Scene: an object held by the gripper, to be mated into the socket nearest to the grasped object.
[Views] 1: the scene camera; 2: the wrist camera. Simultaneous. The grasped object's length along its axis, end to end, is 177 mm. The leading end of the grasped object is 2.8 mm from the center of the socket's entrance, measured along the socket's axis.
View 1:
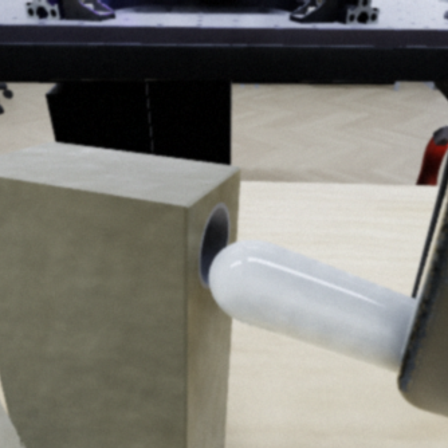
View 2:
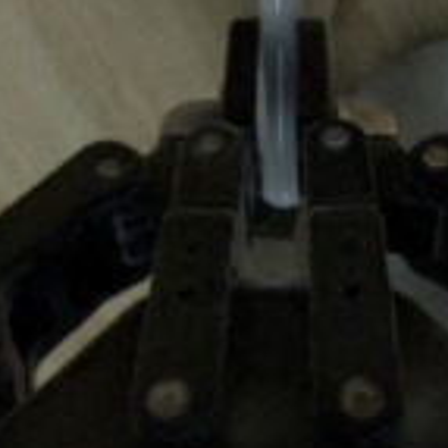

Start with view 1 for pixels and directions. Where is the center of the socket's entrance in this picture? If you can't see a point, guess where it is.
(215, 246)
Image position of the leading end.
(212, 266)
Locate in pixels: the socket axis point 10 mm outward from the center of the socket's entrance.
(270, 255)
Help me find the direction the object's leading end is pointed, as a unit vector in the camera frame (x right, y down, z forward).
[-0.92, -0.33, 0.22]
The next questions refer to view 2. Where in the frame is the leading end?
(283, 202)
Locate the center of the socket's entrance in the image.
(249, 207)
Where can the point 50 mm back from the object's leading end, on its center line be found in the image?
(280, 23)
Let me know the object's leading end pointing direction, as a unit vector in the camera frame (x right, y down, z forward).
[0.03, 0.89, 0.46]
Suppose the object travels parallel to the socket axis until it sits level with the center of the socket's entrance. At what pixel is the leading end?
(285, 210)
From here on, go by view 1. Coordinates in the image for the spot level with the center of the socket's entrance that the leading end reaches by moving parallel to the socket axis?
(195, 263)
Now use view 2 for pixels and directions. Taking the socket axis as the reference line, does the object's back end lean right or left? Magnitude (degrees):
right, 6°
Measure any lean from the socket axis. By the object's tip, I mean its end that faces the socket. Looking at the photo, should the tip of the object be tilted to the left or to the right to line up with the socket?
To the right.
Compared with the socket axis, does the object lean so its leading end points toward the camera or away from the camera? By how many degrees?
toward, 6°
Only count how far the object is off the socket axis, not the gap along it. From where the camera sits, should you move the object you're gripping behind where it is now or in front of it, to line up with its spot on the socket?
Behind
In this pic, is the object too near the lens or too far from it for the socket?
Too near
